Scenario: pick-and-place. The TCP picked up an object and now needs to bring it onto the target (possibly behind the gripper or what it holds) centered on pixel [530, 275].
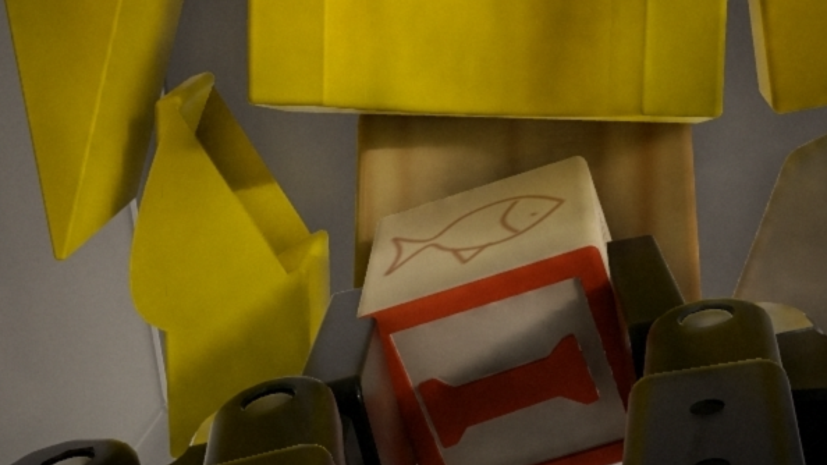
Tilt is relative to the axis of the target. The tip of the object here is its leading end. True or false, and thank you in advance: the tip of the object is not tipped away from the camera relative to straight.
True
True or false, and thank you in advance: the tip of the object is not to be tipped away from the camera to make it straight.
False
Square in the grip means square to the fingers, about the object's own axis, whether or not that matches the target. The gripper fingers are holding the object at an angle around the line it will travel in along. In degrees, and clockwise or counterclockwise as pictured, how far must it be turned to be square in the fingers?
8 degrees, clockwise
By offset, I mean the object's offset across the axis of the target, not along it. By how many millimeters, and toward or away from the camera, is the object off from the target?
4.5 mm toward the camera.
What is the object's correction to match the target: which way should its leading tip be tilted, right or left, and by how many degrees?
Right, 2 degrees
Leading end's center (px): (512,277)
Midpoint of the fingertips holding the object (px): (507,341)
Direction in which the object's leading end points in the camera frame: [-0.01, -0.43, 0.90]
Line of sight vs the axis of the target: 21°
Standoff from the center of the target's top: 13.8 mm
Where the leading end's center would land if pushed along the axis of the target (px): (515,246)
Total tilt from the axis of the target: 5°
